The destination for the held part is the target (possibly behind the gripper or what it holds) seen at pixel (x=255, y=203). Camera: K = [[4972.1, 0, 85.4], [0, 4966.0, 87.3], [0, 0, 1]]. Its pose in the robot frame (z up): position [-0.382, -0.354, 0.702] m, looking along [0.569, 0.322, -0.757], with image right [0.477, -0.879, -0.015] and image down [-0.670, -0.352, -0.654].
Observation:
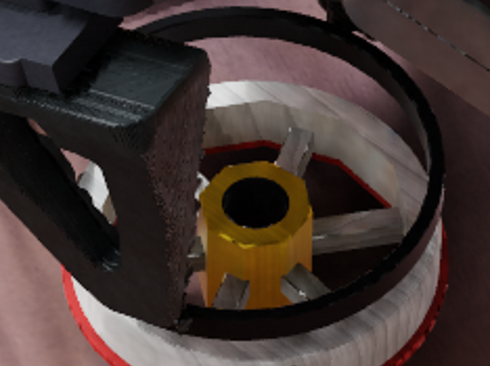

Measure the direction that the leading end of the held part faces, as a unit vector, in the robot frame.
[0.01, 0.00, -1.00]
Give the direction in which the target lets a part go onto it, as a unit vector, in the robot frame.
[0.00, 0.00, -1.00]
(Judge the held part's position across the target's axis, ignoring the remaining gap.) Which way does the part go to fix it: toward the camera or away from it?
Toward the camera, 4 mm.
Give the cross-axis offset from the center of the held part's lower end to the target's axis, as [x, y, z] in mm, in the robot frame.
[-2.3, -4.2, 0.0]
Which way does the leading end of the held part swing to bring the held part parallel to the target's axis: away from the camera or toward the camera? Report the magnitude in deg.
0°
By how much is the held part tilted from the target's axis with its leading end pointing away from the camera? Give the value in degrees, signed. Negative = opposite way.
0
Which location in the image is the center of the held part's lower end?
(240, 180)
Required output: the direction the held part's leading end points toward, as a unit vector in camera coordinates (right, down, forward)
[0.02, 0.65, 0.76]
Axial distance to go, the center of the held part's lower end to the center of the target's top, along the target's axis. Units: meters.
0.002 m
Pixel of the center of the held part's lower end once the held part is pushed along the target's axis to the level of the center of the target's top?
(240, 186)
